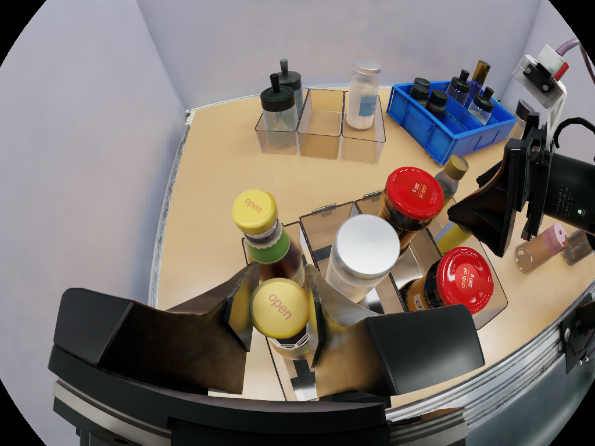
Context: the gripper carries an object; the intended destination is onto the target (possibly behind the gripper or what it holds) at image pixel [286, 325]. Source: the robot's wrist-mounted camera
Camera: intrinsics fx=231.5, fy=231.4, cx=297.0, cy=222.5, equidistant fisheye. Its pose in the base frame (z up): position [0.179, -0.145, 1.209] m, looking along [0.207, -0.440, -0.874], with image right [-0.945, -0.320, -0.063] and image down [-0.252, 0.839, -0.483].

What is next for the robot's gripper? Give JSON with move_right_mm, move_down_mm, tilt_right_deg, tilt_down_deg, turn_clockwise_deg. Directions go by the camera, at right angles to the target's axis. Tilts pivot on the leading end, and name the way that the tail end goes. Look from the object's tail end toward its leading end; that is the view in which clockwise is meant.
{"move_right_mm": 3.7, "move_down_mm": 8.2, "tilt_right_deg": -5, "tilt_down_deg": 1, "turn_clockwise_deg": 0}
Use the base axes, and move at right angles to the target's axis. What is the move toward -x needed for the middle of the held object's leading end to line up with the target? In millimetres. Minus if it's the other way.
6.1
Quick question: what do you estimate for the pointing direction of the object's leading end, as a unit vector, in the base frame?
[0.08, 0.04, -1.00]
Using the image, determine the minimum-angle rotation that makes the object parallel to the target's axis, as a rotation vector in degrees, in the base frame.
[-2, 5, 0]
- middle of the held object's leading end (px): (280, 310)
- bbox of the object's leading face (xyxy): [250, 282, 309, 339]
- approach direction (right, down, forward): [0.06, 0.48, 0.87]
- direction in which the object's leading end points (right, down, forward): [-0.03, 0.49, 0.87]
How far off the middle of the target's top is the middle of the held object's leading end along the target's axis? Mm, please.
Hard to tell from nearly end-on: probably 0 to 8 mm. A side view would settle it.
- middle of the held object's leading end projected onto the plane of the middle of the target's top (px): (280, 311)
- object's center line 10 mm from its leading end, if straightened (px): (277, 308)
